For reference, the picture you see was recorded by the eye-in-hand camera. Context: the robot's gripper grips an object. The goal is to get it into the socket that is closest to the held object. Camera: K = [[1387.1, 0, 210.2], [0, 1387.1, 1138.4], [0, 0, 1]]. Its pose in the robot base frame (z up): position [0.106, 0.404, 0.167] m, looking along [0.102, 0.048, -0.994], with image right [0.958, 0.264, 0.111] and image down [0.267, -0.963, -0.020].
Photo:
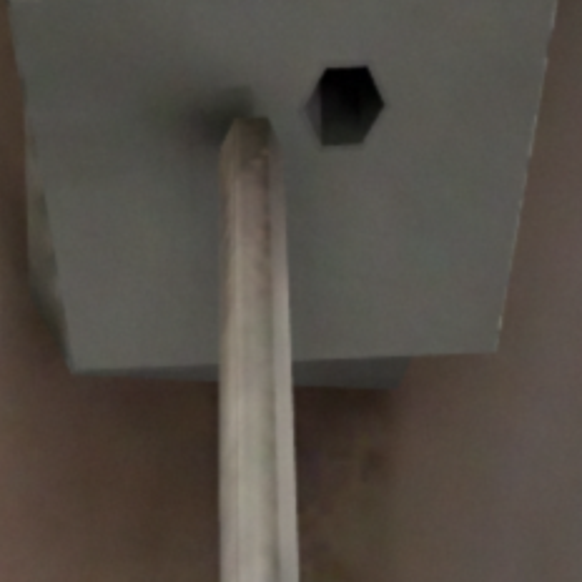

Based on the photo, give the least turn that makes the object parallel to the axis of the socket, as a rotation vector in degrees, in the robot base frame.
[9, 2, 1]
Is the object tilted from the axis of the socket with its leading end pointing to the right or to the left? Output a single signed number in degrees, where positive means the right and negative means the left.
-1
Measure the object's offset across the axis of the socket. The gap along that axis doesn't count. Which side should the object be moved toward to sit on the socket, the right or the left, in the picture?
right
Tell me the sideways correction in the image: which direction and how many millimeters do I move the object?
Right, 8.2 mm
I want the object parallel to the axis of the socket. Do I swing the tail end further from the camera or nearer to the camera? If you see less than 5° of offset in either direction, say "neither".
further
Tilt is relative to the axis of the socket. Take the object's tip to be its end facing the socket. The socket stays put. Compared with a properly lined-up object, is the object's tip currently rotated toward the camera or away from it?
The tip is rotated 9° away from the camera.
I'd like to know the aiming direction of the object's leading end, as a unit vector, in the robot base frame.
[-0.19, 0.88, -0.42]
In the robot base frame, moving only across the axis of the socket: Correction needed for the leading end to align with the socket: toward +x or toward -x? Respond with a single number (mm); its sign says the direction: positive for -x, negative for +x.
-7.7
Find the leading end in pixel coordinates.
(251, 149)
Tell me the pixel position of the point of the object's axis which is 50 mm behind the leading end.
(258, 553)
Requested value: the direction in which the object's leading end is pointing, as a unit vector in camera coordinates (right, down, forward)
[0.00, -0.90, 0.45]
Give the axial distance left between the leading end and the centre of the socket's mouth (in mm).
4.1 mm
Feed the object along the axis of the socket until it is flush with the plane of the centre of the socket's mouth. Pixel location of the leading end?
(250, 115)
